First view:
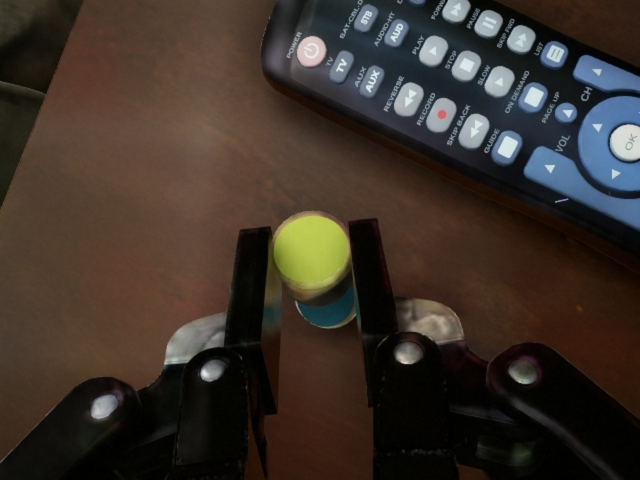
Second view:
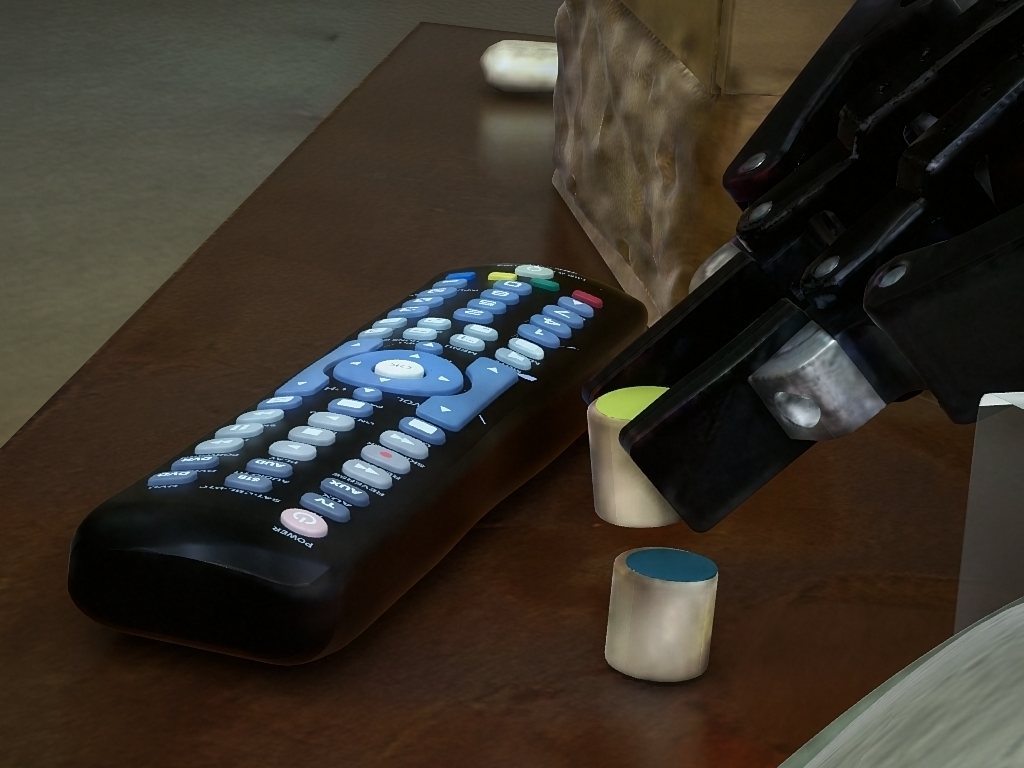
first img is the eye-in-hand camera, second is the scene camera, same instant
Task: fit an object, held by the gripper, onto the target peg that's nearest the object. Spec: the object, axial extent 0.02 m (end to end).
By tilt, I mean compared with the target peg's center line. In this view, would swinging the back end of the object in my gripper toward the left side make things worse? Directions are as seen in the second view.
Yes
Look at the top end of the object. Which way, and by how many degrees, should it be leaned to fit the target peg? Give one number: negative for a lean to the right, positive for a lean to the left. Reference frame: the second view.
-9°
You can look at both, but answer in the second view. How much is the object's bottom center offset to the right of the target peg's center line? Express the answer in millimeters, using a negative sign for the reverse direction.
-4
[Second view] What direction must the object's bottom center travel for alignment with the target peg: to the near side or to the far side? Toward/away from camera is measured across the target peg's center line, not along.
Far side
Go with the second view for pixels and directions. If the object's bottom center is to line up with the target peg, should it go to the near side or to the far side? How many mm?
3 mm to the far side
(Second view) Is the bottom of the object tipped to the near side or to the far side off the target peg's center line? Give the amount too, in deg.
4° to the far side
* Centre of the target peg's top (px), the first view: (328,293)
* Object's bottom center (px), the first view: (317,271)
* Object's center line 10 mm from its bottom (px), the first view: (314,260)
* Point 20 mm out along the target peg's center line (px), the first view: (325,287)
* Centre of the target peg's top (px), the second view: (666,562)
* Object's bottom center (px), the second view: (648,508)
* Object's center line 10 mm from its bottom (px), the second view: (644,454)
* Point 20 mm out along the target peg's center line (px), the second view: (678,453)
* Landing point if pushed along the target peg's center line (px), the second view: (642,567)
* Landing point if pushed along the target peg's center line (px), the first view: (318,275)
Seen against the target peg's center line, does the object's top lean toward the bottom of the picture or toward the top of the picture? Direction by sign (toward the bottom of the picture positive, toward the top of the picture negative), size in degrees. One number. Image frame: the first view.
-10
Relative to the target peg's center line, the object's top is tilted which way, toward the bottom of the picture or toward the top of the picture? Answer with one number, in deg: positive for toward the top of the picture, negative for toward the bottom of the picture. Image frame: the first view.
10
